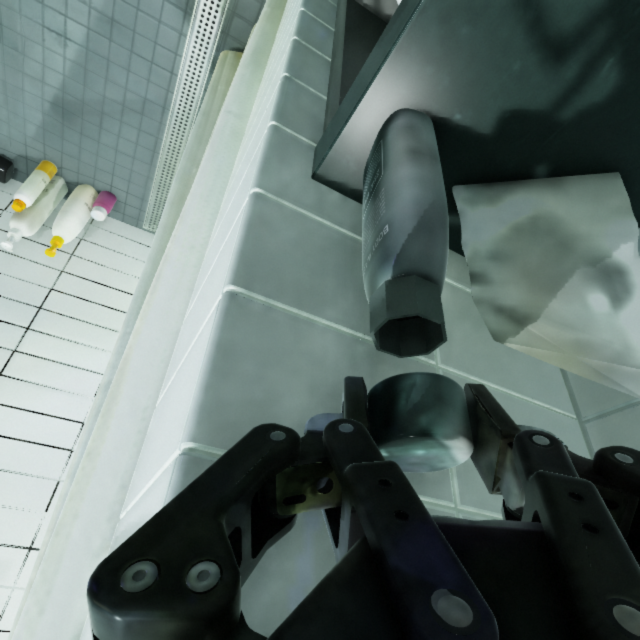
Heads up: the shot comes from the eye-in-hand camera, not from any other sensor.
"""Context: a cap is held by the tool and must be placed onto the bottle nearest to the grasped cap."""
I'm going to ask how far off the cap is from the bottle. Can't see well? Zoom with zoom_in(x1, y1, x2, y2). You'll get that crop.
zoom_in(310, 280, 570, 540)
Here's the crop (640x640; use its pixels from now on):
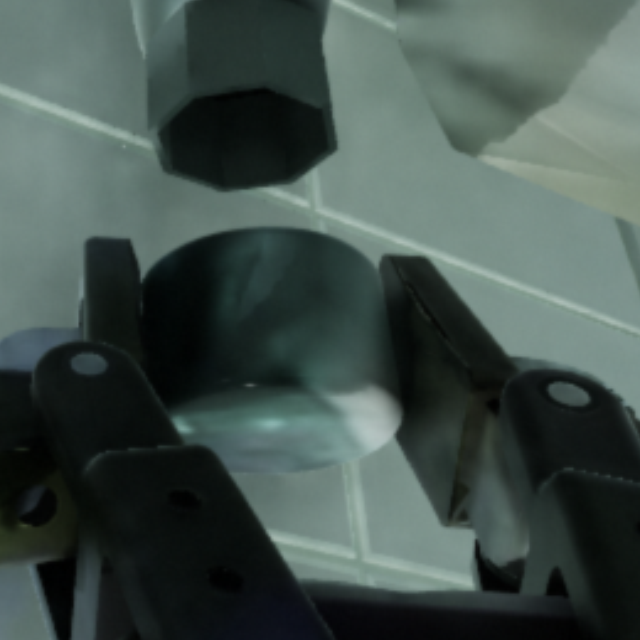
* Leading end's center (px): (256, 282)
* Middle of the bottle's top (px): (244, 141)
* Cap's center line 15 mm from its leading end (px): (265, 376)
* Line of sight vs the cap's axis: 62°
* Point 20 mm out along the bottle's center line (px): (253, 248)
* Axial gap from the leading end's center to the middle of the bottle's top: 25 mm
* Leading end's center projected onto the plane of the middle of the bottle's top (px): (244, 149)
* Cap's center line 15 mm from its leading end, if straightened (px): (264, 377)
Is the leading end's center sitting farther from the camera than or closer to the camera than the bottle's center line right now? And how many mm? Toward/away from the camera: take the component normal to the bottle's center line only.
3 mm farther
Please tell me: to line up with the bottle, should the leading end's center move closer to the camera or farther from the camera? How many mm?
3 mm closer
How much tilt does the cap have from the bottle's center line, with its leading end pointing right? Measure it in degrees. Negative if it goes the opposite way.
0
